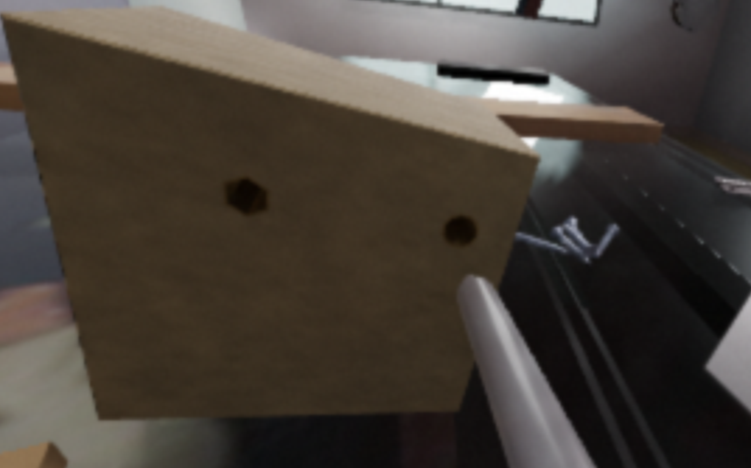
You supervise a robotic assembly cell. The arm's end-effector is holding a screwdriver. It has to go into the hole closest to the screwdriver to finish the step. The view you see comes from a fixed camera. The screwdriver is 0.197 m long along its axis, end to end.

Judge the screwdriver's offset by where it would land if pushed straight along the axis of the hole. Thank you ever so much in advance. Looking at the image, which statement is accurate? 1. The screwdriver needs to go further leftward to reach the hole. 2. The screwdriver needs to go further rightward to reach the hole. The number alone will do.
2
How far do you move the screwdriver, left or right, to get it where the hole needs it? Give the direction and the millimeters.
1.7 mm right
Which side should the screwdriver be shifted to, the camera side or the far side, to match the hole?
The far side, 4.1 mm.
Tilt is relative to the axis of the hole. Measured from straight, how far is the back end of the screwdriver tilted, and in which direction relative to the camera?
13.1°, toward the camera
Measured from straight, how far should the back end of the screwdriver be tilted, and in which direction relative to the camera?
13.1°, away from the camera
